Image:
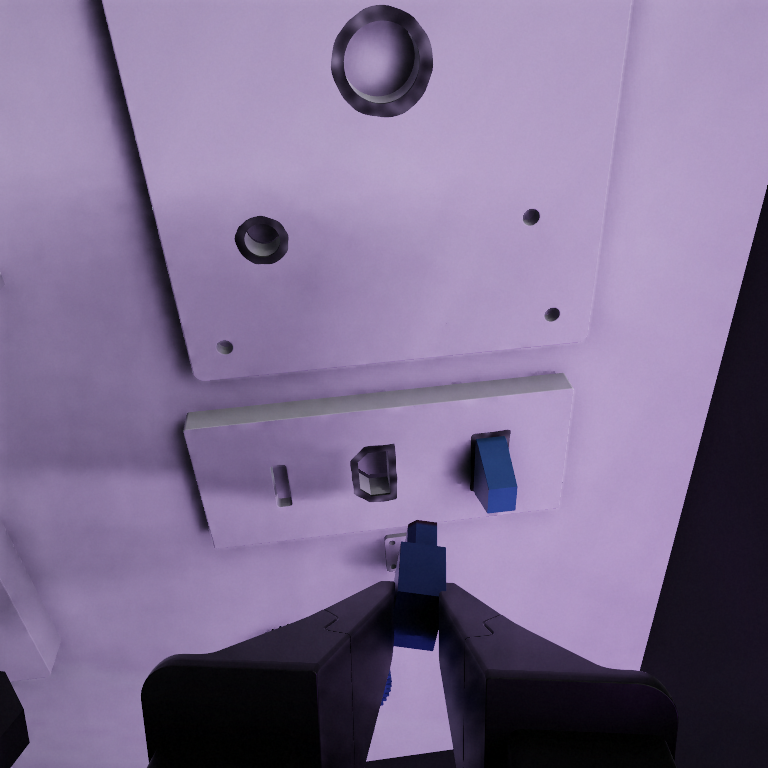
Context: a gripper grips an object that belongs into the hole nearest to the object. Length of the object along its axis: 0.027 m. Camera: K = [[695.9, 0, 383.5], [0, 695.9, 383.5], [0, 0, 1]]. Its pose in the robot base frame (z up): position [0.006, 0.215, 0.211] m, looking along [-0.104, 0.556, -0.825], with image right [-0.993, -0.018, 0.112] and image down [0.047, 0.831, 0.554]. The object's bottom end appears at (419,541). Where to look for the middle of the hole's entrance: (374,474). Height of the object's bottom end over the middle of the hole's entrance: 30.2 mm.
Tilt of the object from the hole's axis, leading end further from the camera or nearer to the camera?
Further
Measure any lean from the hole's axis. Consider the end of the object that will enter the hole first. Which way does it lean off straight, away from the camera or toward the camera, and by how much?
Away from the camera, 2°
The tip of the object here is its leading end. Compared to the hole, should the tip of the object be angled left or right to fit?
Left.
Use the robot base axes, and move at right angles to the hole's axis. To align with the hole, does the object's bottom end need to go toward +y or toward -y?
+y
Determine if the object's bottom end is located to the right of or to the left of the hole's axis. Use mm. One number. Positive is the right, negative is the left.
9
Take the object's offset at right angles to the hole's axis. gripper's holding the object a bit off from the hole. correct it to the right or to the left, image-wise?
to the left
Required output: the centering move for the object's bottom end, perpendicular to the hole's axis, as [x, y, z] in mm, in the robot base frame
[9.4, 1.0, 0.0]
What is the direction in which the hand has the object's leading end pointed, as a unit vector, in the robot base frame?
[-0.18, 0.00, -0.98]
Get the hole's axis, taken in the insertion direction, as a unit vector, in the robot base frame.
[0.00, 0.00, -1.00]
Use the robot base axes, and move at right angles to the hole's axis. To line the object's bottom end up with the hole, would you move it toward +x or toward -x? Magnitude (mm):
+x, 9 mm
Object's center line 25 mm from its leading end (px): (416,616)
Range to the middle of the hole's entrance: 22.0 cm
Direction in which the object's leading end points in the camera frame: [0.07, -0.55, 0.83]
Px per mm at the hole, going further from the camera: 2.4
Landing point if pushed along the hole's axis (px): (404,470)
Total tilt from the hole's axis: 10°
